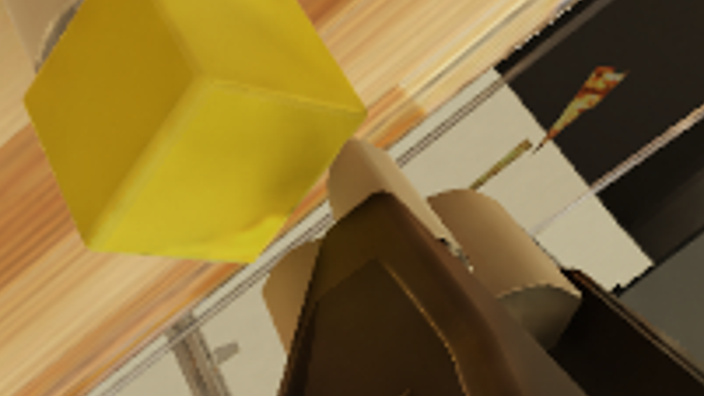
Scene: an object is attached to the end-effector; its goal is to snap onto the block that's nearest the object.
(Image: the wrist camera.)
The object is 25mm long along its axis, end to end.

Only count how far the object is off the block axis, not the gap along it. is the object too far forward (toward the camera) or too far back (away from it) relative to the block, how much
too far back, 10.4 mm

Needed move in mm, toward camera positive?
10.4 mm

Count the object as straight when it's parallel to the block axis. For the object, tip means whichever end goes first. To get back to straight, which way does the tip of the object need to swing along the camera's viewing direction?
Toward the camera

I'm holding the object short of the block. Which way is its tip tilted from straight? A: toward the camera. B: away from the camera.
B

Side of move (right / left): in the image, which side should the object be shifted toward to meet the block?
Left

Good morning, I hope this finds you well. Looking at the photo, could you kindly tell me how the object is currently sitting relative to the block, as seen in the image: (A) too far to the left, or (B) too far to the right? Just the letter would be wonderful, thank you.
B
